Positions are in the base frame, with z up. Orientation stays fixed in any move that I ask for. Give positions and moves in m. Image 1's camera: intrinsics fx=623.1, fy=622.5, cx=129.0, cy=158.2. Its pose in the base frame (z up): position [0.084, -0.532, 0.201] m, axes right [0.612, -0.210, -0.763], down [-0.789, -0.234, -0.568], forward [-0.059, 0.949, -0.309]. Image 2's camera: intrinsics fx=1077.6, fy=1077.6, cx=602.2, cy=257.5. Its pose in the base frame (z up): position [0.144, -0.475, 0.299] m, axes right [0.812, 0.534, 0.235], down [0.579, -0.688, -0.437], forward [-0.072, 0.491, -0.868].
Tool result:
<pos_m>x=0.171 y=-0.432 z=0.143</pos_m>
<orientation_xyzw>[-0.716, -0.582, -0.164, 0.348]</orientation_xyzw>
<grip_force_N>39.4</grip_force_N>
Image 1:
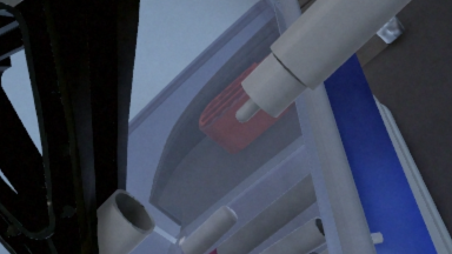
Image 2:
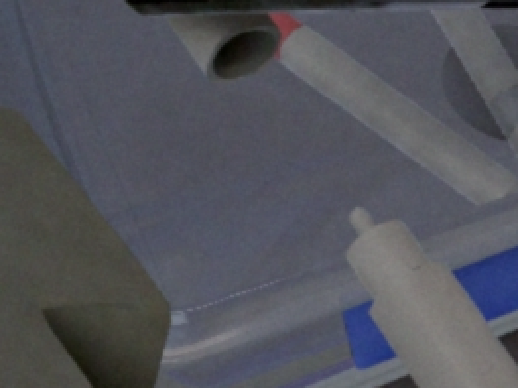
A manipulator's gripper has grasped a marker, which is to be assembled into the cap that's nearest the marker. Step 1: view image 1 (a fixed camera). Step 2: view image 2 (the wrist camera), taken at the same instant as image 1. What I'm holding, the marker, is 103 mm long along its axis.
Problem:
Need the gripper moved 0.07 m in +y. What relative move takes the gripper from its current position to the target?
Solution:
x=0.000 y=0.070 z=0.000
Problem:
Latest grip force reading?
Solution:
39.4 N
